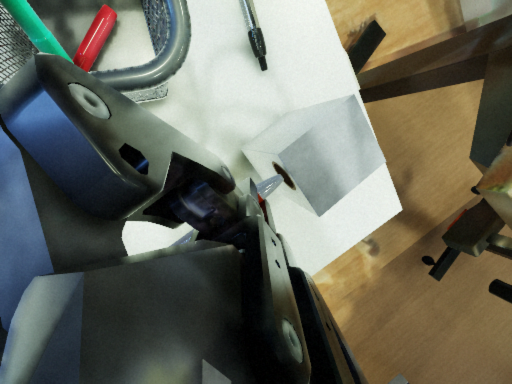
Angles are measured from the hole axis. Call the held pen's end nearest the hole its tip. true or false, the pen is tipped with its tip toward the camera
true
